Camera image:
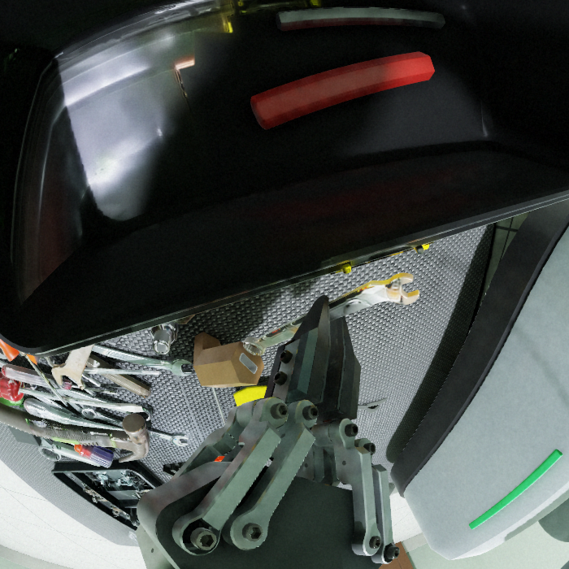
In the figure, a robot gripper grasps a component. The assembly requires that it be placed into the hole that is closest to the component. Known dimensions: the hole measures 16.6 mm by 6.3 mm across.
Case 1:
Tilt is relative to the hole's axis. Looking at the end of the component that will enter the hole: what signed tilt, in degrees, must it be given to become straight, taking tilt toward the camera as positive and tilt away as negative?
13°
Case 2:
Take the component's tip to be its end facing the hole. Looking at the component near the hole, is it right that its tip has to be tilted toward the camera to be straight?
Yes
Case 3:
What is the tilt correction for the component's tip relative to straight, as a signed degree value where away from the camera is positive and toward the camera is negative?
-13°
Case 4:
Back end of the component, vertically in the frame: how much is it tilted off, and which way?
5°, up
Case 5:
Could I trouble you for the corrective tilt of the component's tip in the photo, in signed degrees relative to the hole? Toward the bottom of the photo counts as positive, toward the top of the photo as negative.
-5°
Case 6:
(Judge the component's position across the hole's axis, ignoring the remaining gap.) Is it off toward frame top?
Yes
